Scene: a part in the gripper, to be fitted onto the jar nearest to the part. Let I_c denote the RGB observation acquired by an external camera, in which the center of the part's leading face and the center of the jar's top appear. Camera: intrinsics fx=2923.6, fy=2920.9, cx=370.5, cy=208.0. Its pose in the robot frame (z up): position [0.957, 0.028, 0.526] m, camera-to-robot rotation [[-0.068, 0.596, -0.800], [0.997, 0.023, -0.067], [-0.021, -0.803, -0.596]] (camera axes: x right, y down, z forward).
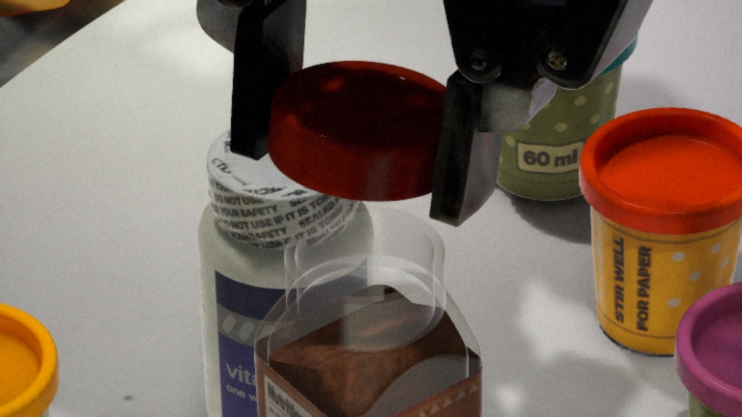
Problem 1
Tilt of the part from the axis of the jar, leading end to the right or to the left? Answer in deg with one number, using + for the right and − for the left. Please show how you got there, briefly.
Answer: Leading end at (363, 155)
10 mm back along its center line: (367, 116)
If it were straight, that would be at (362, 119)
The difference has a component of 5.1 px to the right
At about 4.37 px/mm, that's 5.1 / 4.37 = 1.2 mm
Its rear end leans asin(1.2 / 10) = 7° that way, so its leading end points to the left
=> -7

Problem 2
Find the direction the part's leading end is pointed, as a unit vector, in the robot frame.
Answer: [0.13, -0.11, -0.99]

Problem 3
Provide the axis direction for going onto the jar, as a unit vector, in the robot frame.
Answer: [0.00, 0.00, -1.00]

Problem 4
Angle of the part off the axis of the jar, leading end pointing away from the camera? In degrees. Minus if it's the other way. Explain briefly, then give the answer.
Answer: Leading end at (363, 155)
10 mm back along its center line: (367, 116)
If it were straight, that would be at (362, 119)
The difference has a component of 3.1 px further from the camera
At about 2.5 px/mm, that's 3.1 / 2.5 = 1.2 mm
Its rear end leans asin(1.2 / 10) = 7° that way, so its leading end points nearer to the camera
=> -7

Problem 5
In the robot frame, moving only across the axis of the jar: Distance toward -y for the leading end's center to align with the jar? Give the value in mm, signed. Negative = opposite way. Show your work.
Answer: Move to the right ≈ -0.4 mm, along [-0.09, 1.00, 0.00]
Move further from the camera ≈ 0.3 mm, along [-1.00, -0.09, 0.00]
y: -0.4 × 1.0 + 0.3 × -0.09 = -0.4 mm
=> 0.4

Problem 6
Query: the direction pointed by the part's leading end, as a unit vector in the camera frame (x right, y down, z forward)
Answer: [-0.09, 0.87, 0.49]

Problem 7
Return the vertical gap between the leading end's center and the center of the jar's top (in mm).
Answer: 28.6

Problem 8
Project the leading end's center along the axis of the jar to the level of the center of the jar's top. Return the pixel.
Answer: (366, 253)
